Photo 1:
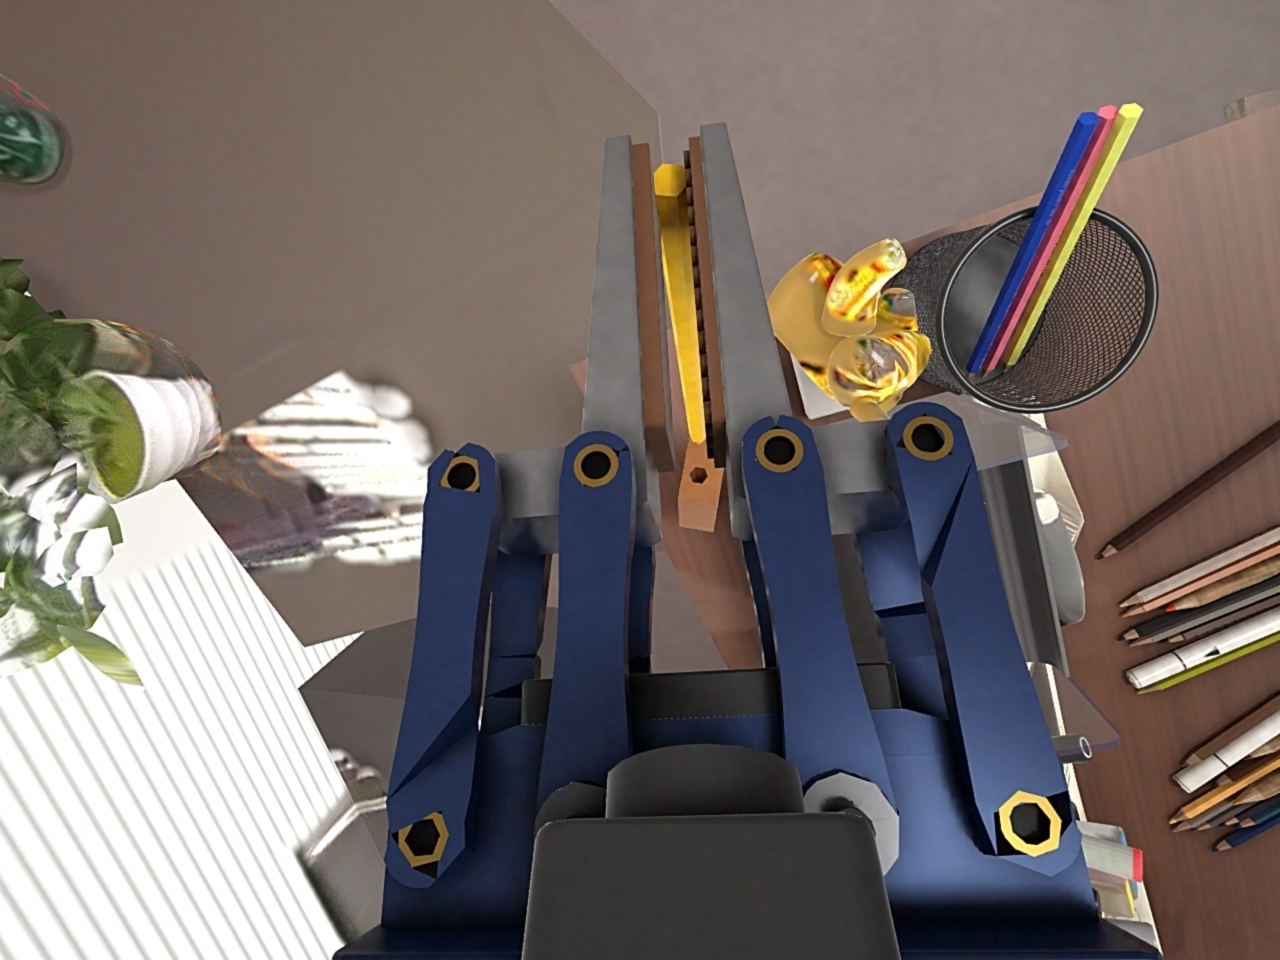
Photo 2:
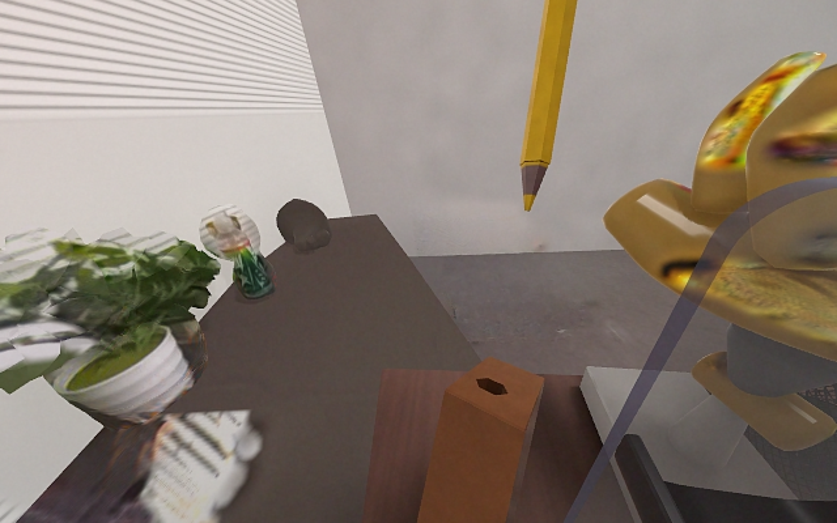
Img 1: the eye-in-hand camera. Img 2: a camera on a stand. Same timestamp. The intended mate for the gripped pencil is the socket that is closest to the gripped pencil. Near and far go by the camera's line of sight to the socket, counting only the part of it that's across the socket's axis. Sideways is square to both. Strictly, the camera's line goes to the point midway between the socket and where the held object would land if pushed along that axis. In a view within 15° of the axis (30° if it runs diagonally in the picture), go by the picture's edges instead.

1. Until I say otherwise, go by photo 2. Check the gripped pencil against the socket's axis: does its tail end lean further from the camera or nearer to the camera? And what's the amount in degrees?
nearer, 6°
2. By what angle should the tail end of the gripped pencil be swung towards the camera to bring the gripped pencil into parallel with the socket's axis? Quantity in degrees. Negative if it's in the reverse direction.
-6
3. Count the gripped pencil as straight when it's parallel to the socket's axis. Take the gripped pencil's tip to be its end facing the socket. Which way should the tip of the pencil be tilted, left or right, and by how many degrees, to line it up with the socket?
Left, 3 degrees
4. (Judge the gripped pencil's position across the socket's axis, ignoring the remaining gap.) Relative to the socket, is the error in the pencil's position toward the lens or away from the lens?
Toward the lens
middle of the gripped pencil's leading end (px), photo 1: (699, 443)
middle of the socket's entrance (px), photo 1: (698, 475)
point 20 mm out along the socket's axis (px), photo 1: (699, 460)
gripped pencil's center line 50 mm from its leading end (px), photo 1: (694, 402)
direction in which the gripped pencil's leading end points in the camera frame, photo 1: [0.12, 0.23, 0.97]
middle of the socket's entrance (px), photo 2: (491, 386)
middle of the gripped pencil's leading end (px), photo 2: (527, 210)
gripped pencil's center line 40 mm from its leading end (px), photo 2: (552, 49)
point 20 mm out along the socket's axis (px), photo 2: (506, 317)
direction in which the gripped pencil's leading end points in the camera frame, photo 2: [-0.12, 0.99, 0.10]
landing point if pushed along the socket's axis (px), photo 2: (488, 390)
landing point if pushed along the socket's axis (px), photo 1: (697, 481)
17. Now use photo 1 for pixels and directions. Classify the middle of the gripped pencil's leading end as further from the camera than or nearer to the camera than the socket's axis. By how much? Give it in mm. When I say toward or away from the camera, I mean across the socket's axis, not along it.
nearer, 3.4 mm
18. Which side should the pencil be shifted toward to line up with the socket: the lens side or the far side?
the far side
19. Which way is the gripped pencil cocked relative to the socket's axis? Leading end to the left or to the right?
right
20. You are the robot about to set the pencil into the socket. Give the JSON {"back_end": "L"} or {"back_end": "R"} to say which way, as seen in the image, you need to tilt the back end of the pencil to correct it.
{"back_end": "R"}
